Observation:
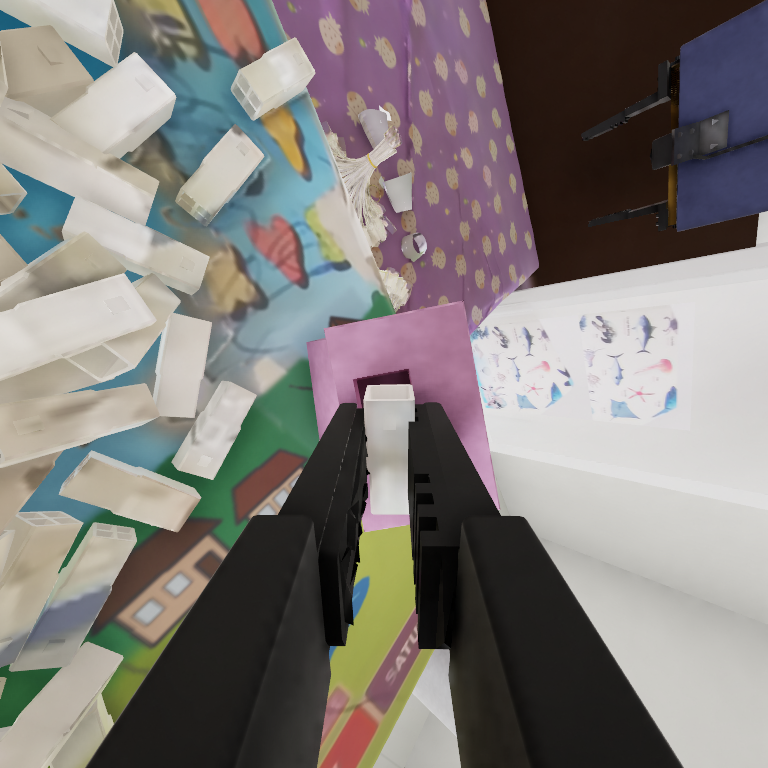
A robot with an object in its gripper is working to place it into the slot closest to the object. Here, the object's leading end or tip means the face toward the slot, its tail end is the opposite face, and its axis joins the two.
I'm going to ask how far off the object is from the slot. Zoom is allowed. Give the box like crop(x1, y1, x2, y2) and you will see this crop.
crop(240, 290, 510, 560)
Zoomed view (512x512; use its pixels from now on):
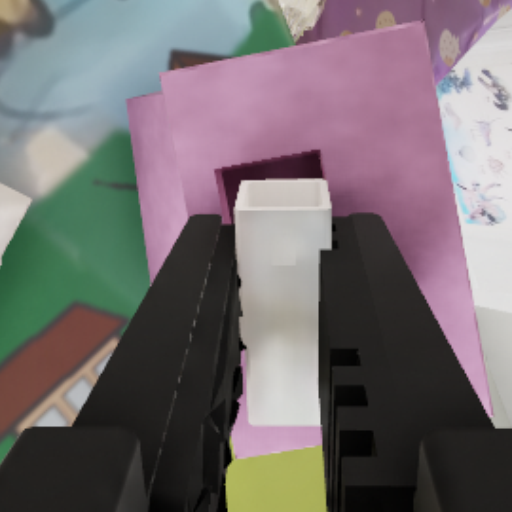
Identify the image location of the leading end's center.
(285, 282)
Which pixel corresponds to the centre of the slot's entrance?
(289, 275)
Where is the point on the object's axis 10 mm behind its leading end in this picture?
(285, 328)
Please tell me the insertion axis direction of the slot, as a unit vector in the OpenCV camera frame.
[0.04, -0.05, 1.00]
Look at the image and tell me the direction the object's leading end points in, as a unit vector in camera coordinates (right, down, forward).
[0.03, -0.31, 0.95]
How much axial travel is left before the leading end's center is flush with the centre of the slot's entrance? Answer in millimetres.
Hard to tell when looking along the axis: probably 0 to 8 mm. A look from the side would help.
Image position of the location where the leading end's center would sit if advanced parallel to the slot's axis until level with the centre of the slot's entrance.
(286, 275)
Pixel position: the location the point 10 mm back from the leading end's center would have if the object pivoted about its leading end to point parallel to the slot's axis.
(283, 305)
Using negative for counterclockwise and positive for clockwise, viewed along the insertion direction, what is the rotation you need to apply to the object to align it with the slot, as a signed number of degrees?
-10°
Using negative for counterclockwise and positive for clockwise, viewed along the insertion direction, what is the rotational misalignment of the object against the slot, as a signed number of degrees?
+10°
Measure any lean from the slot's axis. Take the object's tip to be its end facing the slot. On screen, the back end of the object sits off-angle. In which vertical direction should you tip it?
Up
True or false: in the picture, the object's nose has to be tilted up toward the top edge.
False
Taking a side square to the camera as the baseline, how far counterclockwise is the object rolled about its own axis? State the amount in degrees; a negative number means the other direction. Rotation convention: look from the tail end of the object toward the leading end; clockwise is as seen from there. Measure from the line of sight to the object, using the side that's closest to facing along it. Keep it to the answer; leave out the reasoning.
+2
